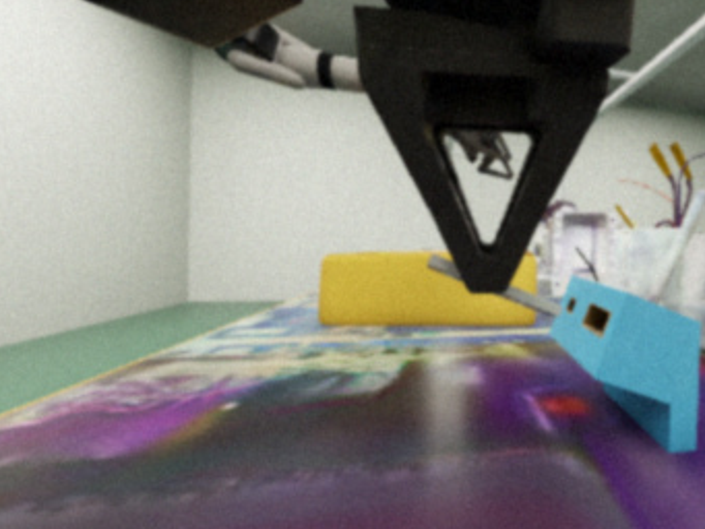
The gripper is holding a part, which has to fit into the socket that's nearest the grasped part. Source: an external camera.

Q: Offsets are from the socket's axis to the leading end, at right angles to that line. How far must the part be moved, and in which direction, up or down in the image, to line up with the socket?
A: 3 mm up
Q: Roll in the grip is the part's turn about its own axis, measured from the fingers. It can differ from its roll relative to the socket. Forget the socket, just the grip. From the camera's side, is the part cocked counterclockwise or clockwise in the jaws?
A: counterclockwise
